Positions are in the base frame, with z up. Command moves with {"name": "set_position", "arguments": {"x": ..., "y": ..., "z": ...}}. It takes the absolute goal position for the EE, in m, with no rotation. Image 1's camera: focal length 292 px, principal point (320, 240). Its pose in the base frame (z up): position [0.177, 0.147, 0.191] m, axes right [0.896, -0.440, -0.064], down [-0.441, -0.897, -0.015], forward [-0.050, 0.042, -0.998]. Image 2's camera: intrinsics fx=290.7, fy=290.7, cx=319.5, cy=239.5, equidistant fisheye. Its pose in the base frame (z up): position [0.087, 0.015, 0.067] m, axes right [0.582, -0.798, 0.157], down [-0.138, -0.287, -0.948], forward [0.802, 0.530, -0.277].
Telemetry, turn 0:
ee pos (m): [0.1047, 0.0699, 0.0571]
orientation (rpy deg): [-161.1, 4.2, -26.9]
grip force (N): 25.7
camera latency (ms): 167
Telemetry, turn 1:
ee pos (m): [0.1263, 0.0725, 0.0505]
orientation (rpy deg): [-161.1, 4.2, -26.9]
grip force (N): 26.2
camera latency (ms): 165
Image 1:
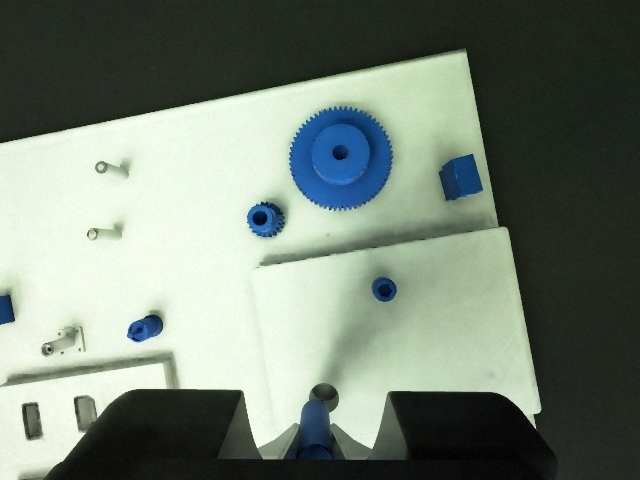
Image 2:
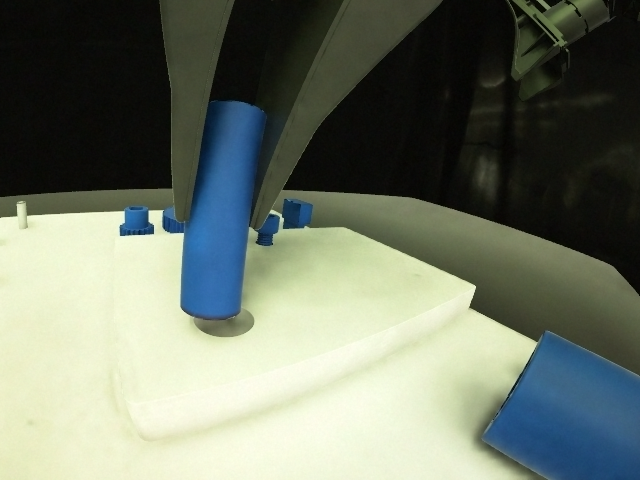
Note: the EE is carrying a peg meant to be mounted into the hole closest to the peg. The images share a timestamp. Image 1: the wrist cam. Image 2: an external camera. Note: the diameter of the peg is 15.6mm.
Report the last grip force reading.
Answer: 26.2 N

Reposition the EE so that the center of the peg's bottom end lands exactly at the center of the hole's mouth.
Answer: {"name": "set_position", "arguments": {"x": 0.1328, "y": 0.0752, "z": 0.0436}}
